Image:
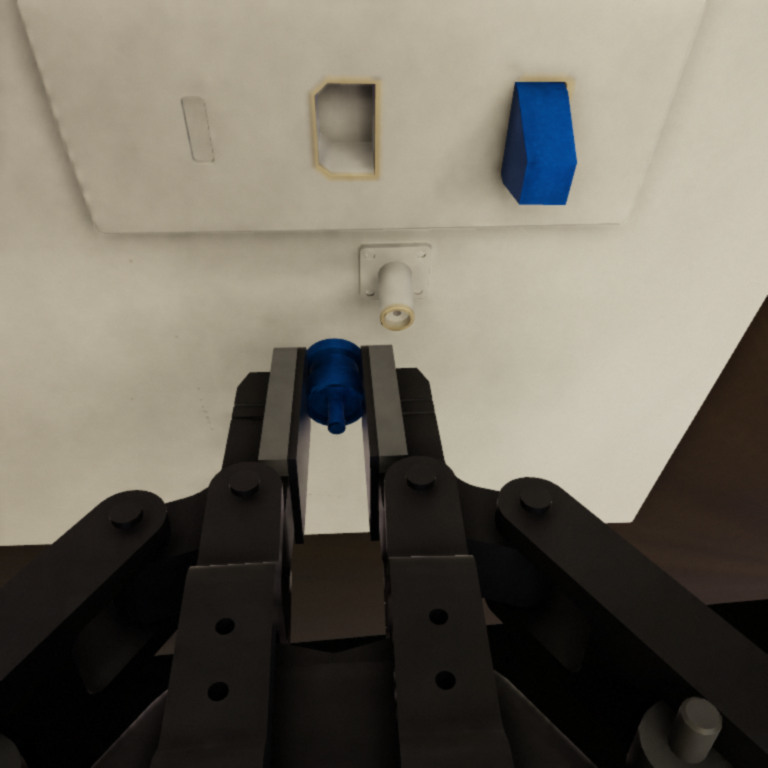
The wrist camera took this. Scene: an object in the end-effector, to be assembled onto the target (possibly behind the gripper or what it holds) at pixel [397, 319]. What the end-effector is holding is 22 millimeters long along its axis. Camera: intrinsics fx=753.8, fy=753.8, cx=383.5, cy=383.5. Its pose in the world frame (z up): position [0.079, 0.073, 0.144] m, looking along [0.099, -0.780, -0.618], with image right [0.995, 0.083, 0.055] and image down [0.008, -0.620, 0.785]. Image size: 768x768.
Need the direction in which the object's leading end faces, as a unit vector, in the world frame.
[0.00, -0.16, -0.99]
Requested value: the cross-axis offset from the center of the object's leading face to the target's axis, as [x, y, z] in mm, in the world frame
[14.8, 2.9, 0.0]
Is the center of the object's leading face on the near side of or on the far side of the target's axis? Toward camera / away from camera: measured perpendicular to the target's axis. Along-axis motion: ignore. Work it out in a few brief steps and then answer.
Leading end at (334, 360), target at (397, 319)
Gap along the axis ≈ 10.0 mm
Pushed straight on, it lands at (333, 327)
Its miss has a component of 4.0 px to the far side
Scale that way ≈ 2.91 px/mm
Offset = 4.0 / 2.91 = 1.4 mm
Answer: Far side
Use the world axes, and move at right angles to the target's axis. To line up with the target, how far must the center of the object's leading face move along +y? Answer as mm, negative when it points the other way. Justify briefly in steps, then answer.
Move right ≈ 15.1 mm, along [0.99, 0.10, 0.00]
Move to the far side ≈ -1.4 mm, along [0.10, -0.99, 0.00]
y: 15.1 × 0.1 + -1.4 × -0.99 = 2.9 mm
Answer: 2.9
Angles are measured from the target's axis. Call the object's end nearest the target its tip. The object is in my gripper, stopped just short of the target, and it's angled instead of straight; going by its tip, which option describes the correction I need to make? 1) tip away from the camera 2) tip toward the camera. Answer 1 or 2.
2
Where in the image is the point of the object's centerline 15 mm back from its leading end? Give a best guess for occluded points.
(335, 406)
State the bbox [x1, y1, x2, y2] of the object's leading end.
[303, 336, 365, 382]
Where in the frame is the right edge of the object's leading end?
(365, 358)
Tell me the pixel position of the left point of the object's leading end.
(302, 362)
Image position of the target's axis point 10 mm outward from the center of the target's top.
(400, 352)
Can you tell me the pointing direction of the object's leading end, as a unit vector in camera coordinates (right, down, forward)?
[-0.06, -0.68, 0.73]
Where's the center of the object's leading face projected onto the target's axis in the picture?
(400, 352)
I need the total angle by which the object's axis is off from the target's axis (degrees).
9
